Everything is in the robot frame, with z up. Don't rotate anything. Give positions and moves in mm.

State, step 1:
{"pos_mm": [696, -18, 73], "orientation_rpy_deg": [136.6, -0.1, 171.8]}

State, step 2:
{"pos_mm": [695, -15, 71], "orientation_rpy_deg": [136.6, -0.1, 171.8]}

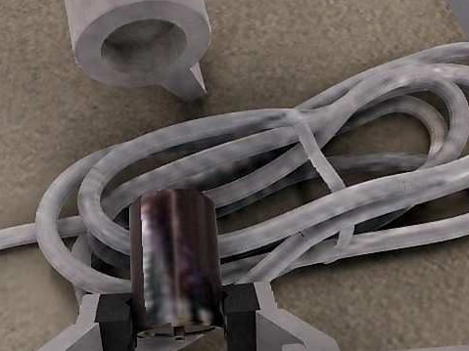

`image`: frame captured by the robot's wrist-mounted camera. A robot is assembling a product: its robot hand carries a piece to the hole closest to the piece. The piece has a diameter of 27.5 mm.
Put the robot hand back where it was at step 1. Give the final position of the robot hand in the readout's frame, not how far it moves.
[696, -18, 73]

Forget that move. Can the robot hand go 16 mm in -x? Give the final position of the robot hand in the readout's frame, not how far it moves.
[679, -15, 71]
